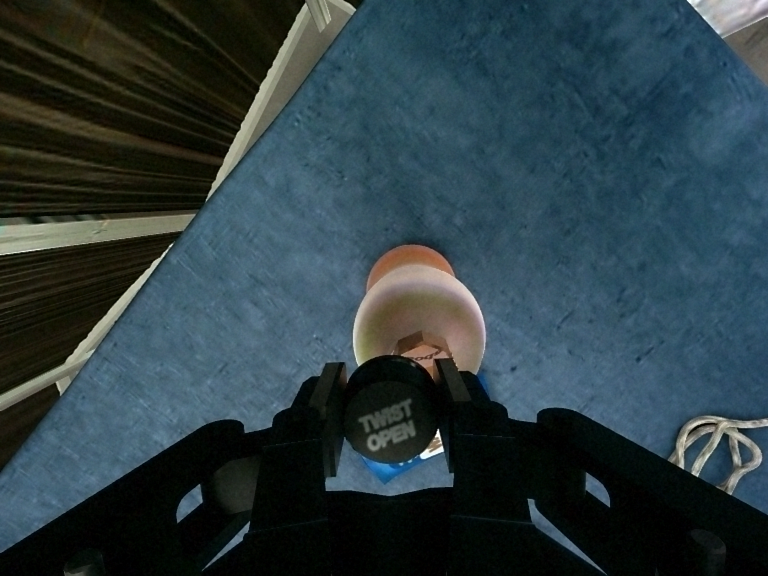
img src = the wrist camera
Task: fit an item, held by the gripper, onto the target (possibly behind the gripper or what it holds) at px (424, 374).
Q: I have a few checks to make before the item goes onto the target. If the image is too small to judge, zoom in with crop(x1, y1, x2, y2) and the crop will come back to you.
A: crop(280, 280, 510, 510)
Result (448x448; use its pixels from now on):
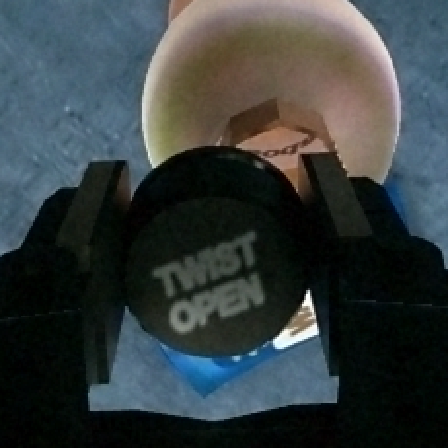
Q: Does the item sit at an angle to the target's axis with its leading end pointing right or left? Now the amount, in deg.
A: 0°
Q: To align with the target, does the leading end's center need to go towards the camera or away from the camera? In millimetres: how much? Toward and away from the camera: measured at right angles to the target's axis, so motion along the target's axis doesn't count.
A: Towards, 1.2 mm
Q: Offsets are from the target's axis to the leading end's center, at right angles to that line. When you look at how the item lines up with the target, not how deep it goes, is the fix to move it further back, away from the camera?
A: No
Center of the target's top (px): [282, 184]
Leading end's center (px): [216, 229]
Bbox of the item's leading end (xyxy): [125, 145, 305, 310]
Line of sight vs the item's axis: 27°
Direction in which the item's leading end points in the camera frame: [0.01, -0.22, 0.97]
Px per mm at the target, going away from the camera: 4.7
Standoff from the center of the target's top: 15.0 mm
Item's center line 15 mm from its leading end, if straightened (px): [216, 271]
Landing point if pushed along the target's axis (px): [216, 195]
